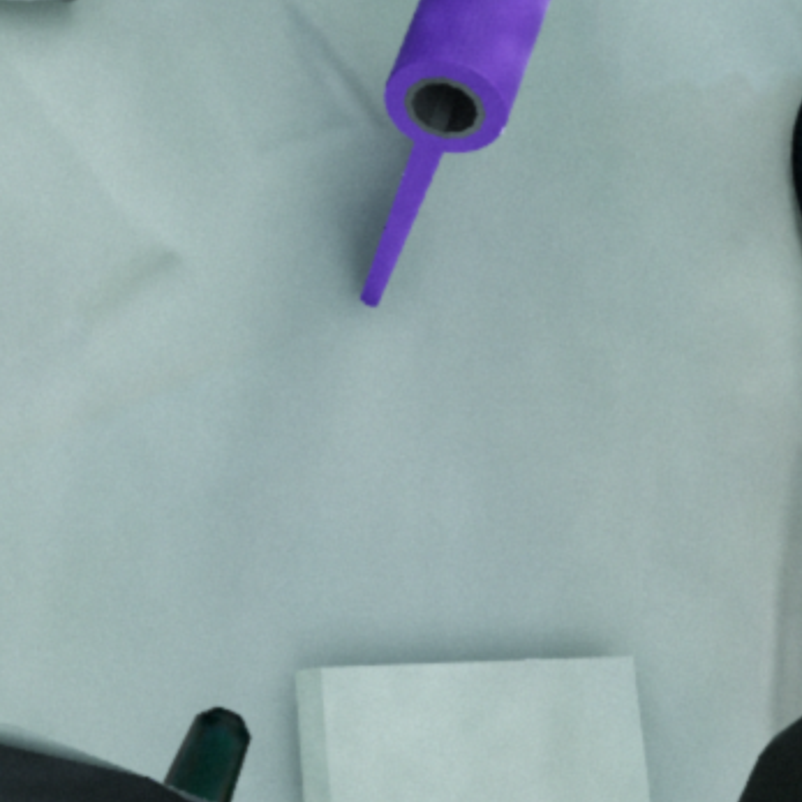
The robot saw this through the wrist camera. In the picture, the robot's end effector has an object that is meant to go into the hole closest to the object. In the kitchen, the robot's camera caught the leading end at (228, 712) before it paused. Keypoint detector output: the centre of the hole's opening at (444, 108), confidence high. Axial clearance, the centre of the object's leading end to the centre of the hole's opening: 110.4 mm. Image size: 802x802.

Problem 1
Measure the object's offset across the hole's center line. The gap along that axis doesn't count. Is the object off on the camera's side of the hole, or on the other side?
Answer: the camera's side

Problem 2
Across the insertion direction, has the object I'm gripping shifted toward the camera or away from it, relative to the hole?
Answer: It has shifted toward the camera.

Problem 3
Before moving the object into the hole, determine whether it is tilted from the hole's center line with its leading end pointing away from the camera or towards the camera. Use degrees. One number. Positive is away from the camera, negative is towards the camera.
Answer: 1

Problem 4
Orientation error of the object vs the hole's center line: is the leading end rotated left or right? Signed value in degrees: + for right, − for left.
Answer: 1
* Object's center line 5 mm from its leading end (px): (215, 746)
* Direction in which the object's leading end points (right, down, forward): [0.36, -0.88, 0.30]
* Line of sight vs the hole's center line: 49°
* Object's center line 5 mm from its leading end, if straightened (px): (215, 747)
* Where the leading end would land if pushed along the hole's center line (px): (463, 86)
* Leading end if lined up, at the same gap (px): (214, 716)
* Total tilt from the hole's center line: 1°
